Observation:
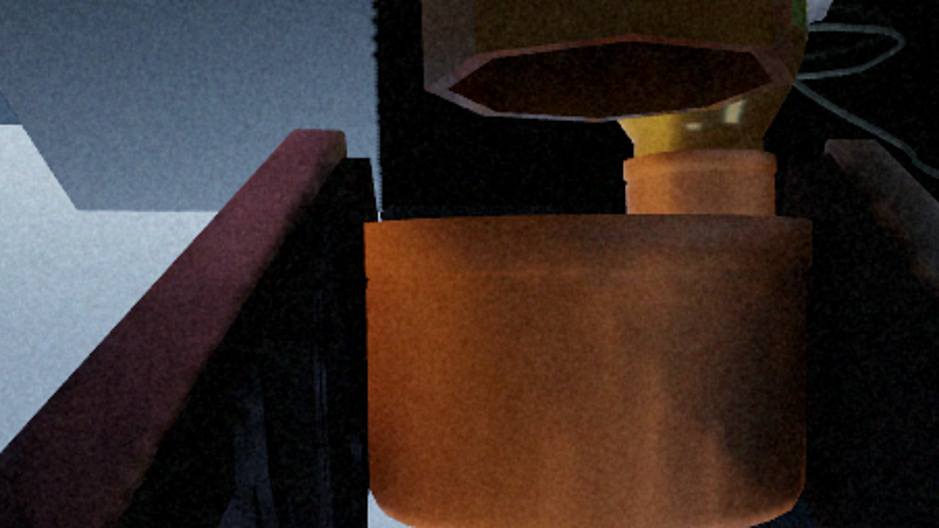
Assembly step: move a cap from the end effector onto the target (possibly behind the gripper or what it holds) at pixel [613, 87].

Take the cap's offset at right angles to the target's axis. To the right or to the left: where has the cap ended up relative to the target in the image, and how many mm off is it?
To the left, 2.3 mm
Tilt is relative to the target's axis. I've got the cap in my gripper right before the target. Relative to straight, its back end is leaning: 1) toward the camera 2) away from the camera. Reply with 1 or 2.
2
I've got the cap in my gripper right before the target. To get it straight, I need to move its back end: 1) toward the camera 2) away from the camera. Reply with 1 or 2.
1
